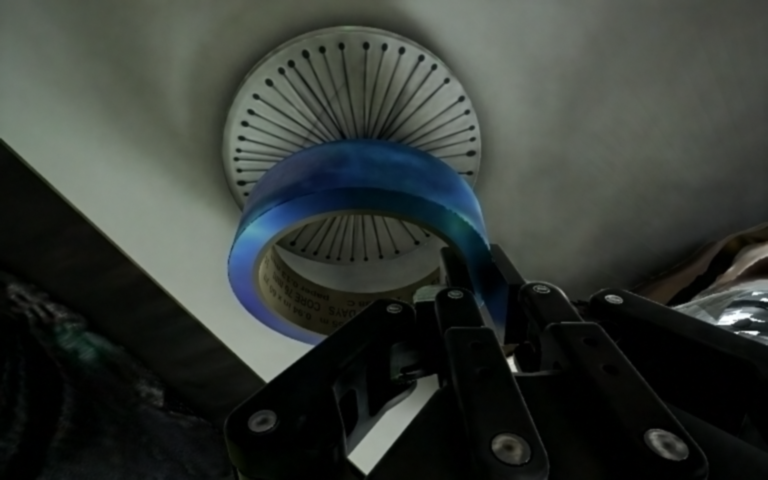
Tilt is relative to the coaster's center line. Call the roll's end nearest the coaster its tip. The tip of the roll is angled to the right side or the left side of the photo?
It is angled to the right side.

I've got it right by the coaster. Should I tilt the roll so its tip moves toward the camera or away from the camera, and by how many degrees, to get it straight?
Tip away from the camera, 9.6°

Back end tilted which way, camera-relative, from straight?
Away from the camera.

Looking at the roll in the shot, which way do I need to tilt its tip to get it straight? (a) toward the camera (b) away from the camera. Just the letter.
b

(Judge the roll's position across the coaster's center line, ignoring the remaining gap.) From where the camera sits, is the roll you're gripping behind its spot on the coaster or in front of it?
Behind

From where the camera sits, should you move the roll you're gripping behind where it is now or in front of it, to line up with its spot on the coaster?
In front

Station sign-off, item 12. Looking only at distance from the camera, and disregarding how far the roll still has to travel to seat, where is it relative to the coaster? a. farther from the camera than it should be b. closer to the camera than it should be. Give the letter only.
a

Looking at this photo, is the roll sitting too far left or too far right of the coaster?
It's sitting too far right.
